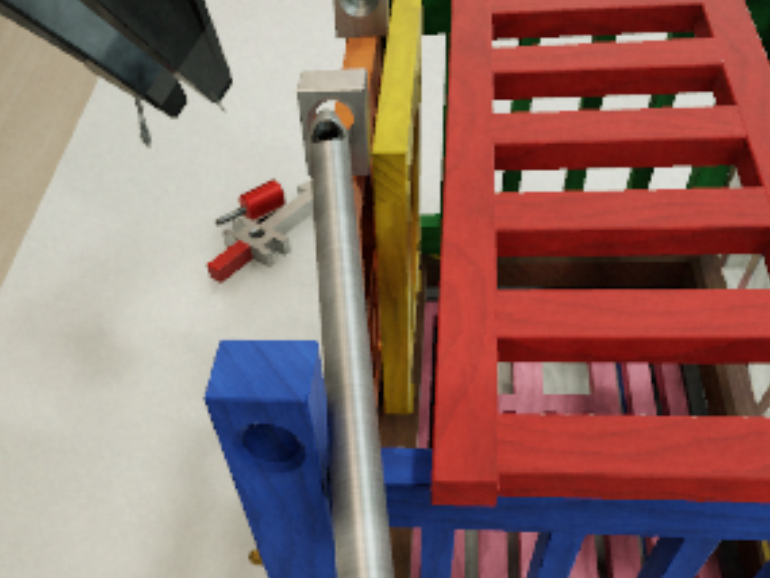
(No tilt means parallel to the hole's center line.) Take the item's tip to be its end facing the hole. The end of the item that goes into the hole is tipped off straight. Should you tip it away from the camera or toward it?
away

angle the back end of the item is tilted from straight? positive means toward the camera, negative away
-2°

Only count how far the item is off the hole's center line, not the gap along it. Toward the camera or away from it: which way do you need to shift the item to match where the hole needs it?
Away

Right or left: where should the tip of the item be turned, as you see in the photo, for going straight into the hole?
right

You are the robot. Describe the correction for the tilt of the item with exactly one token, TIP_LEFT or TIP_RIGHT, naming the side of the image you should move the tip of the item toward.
TIP_RIGHT

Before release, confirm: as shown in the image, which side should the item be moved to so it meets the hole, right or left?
Right

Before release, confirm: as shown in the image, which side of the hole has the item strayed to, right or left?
Left

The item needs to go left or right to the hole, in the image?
Right
